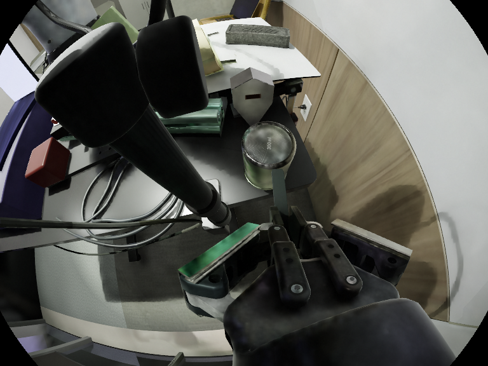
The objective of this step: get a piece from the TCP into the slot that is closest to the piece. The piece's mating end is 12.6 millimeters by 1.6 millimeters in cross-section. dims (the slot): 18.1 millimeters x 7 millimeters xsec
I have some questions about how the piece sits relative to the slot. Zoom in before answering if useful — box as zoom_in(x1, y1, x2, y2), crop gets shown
zoom_in(180, 50, 350, 220)
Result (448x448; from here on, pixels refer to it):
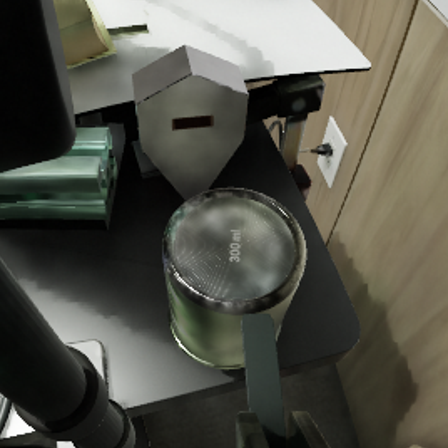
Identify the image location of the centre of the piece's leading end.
[256, 314]
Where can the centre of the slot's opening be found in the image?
[192, 122]
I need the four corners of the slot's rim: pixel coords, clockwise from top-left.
[174, 119], [211, 115], [210, 126], [174, 129]
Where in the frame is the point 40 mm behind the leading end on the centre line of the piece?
[265, 418]
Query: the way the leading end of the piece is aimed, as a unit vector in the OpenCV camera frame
[-0.03, -0.95, 0.31]
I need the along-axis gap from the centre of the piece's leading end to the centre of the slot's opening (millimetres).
107 mm
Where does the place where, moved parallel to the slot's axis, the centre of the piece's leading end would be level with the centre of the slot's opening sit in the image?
[212, 119]
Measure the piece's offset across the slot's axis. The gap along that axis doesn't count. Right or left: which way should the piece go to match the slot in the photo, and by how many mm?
Left, 10 mm
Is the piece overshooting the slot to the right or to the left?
right
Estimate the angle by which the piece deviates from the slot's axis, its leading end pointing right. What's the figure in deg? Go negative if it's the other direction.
5
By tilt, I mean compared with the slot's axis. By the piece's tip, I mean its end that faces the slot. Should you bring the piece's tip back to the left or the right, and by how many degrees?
The left, 5°
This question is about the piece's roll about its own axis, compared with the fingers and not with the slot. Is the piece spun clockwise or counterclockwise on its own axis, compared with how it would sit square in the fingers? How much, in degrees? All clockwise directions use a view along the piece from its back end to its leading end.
clockwise, 1°
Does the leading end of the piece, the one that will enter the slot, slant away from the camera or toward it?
toward
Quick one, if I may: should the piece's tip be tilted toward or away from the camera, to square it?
Away
